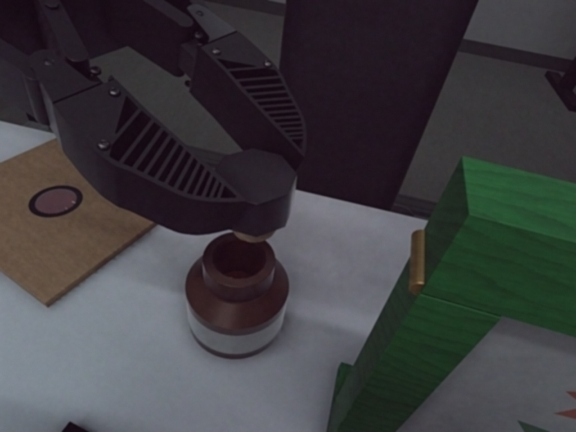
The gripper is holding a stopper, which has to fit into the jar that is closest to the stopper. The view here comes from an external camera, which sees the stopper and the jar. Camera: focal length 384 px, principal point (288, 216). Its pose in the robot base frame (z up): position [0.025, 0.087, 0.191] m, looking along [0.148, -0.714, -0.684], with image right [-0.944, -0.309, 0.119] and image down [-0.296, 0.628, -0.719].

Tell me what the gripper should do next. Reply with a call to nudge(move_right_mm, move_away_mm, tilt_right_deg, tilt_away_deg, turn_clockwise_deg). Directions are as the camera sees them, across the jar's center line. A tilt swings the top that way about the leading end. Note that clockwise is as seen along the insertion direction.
nudge(-5.6, 0.8, 3, 3, 0)
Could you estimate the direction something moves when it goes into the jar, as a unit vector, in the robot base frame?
[0.00, 0.00, -1.00]
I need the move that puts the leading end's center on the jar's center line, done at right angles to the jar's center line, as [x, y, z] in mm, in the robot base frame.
[5.6, 1.1, 0.0]
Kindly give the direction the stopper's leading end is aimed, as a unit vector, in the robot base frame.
[-0.03, -0.06, -1.00]
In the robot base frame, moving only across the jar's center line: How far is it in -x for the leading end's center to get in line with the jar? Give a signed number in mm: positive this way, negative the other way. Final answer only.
-6
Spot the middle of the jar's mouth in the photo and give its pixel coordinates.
(239, 257)
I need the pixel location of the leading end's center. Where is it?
(254, 225)
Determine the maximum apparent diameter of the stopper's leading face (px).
47
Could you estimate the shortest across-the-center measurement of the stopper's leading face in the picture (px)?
35
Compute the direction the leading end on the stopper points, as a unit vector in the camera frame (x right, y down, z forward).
[-0.07, 0.69, 0.72]
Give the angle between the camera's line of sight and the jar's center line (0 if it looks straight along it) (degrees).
40.0
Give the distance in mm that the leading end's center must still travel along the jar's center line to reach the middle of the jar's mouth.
22 mm
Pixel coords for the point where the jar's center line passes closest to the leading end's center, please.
(241, 223)
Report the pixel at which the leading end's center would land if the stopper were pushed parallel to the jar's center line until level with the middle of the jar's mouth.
(251, 259)
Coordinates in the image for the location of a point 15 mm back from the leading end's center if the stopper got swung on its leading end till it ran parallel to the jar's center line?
(256, 199)
